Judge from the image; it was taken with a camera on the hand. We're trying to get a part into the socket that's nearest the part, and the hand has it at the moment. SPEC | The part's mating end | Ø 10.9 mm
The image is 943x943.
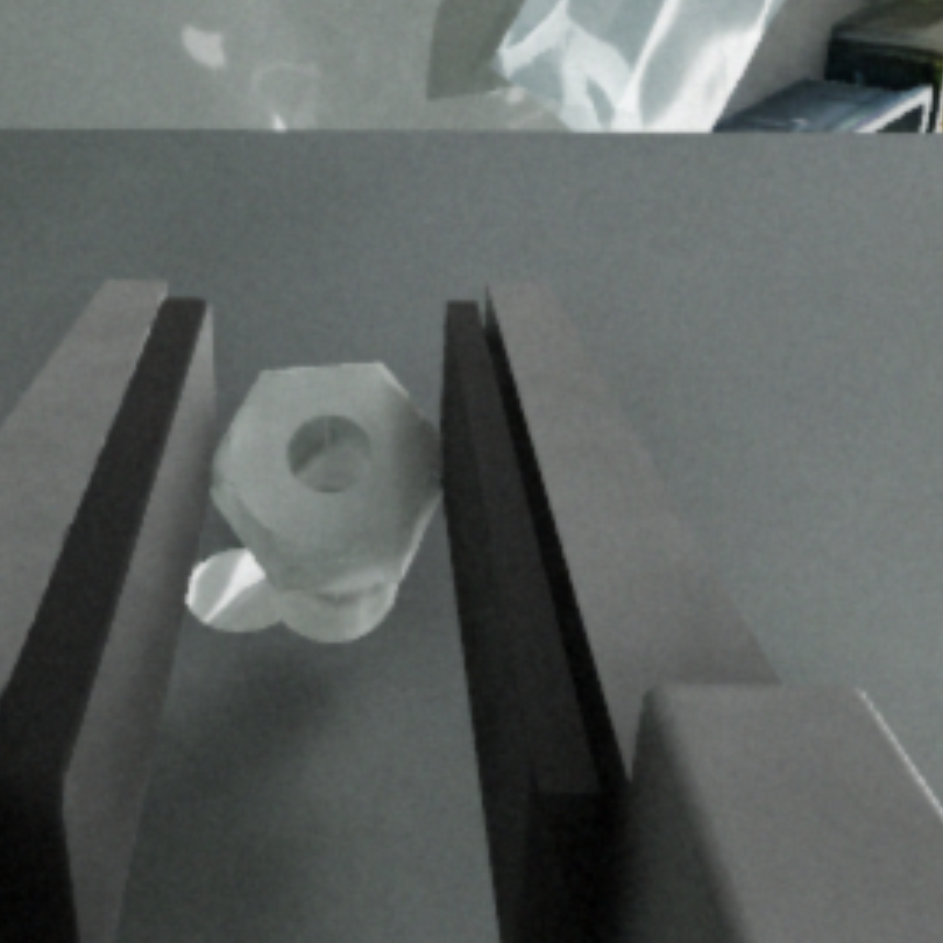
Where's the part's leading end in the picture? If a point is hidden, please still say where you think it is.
(332, 582)
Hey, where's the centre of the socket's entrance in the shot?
(243, 585)
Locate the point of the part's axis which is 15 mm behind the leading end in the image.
(331, 512)
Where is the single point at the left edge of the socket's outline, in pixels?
(183, 589)
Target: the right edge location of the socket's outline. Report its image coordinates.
(303, 582)
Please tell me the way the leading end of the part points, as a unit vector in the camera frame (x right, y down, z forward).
[0.00, 0.47, 0.88]
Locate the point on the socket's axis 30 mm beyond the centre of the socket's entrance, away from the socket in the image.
(221, 335)
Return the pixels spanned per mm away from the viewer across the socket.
8.0
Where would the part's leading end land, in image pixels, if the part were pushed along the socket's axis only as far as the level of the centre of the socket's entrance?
(333, 655)
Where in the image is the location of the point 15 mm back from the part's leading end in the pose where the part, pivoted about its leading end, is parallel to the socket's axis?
(330, 452)
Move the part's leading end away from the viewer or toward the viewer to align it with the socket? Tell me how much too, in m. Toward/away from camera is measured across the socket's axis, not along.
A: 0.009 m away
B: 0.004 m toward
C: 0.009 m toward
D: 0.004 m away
A
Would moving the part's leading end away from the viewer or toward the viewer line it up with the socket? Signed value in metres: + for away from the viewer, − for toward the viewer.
0.009
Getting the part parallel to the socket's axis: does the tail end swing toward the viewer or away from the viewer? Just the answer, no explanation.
away
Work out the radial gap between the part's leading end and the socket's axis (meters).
0.012
